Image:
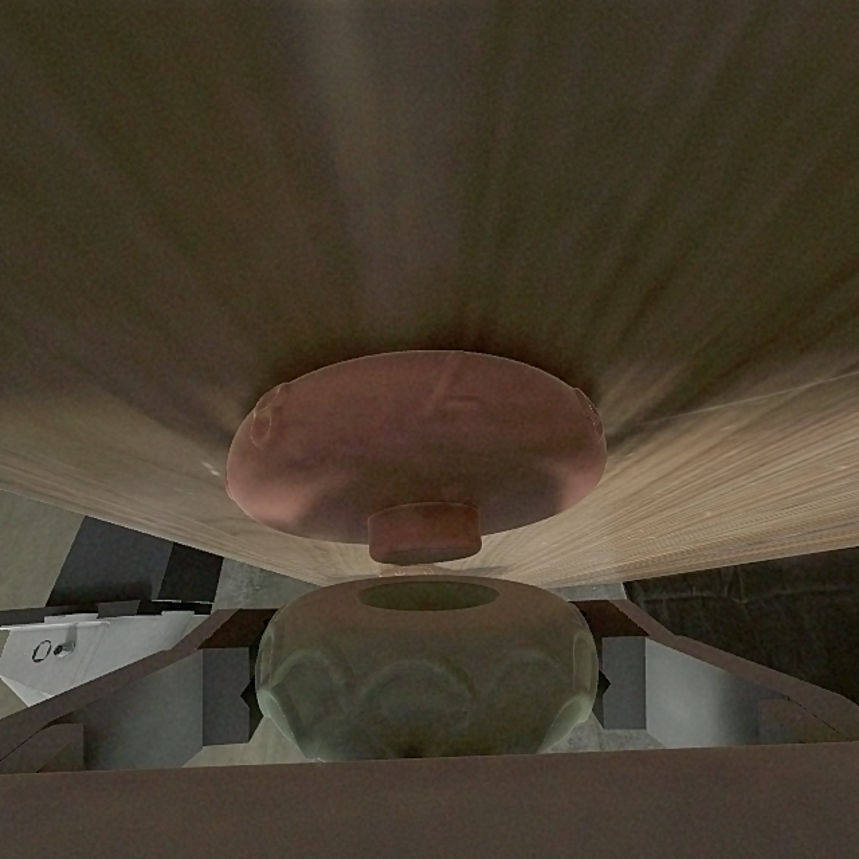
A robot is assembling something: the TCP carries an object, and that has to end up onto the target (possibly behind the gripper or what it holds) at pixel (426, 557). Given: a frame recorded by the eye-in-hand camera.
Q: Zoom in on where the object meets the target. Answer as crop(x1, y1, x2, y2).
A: crop(220, 430, 640, 850)
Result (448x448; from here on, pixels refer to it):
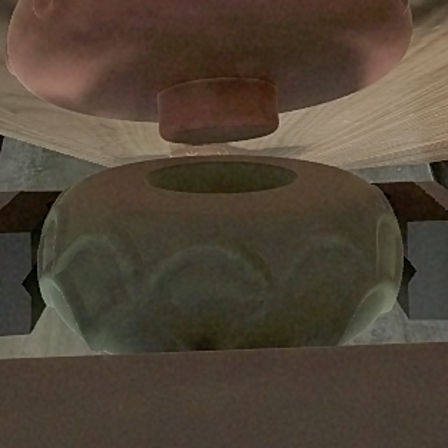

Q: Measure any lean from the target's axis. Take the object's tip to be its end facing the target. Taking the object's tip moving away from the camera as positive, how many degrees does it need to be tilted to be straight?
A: 13°

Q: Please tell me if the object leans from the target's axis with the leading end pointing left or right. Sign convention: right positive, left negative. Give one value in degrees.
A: 3

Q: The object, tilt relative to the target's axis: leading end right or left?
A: Right

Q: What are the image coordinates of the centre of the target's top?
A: (220, 136)

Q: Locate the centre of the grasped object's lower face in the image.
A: (220, 174)

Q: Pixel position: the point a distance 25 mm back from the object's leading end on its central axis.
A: (221, 315)

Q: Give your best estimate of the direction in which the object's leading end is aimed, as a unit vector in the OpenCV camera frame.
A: [-0.01, -0.96, 0.27]

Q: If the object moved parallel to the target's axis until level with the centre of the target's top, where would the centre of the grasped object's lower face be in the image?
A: (218, 138)

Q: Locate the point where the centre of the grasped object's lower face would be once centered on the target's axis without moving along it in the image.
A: (222, 173)
